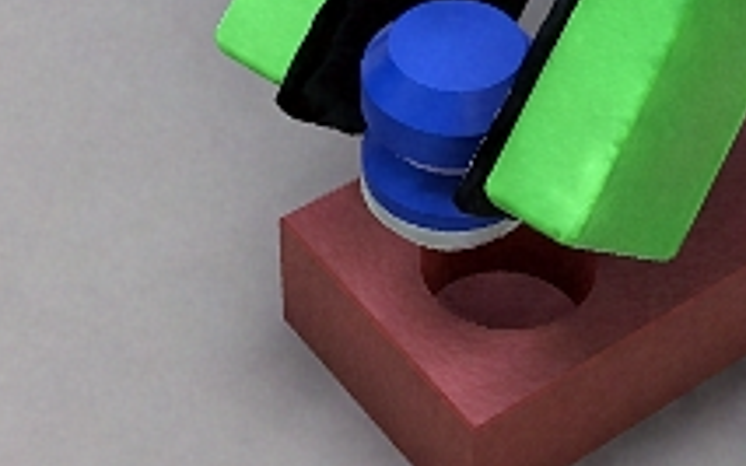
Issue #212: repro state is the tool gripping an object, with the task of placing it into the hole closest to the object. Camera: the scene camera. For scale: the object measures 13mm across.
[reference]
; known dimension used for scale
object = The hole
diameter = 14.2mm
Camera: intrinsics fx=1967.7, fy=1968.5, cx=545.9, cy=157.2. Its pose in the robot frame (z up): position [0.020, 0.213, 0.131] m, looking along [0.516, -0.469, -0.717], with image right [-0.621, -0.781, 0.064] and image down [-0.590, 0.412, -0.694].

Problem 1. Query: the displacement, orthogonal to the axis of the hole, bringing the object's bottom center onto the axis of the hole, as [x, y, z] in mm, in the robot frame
[0.0, -6.3, 0.0]
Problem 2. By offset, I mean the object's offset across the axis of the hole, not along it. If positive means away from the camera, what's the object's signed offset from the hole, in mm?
-4 mm
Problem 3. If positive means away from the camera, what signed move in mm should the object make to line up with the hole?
+4 mm
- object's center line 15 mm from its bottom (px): [456, 54]
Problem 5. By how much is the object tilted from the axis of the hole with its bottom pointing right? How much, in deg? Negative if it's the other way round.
-0.2
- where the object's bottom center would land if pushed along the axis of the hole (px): [445, 295]
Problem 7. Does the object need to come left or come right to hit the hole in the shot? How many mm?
Right, 5 mm
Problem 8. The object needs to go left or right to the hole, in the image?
Right
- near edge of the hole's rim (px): [505, 330]
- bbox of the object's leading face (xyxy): [370, 146, 527, 262]
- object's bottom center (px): [449, 202]
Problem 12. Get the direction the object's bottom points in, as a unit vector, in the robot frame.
[0.00, 0.01, -1.00]
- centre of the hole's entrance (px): [508, 260]
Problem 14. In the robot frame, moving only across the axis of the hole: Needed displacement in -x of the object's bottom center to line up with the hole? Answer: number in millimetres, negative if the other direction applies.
0
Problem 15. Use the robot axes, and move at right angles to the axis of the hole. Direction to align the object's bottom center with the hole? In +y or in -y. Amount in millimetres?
-y, 6 mm
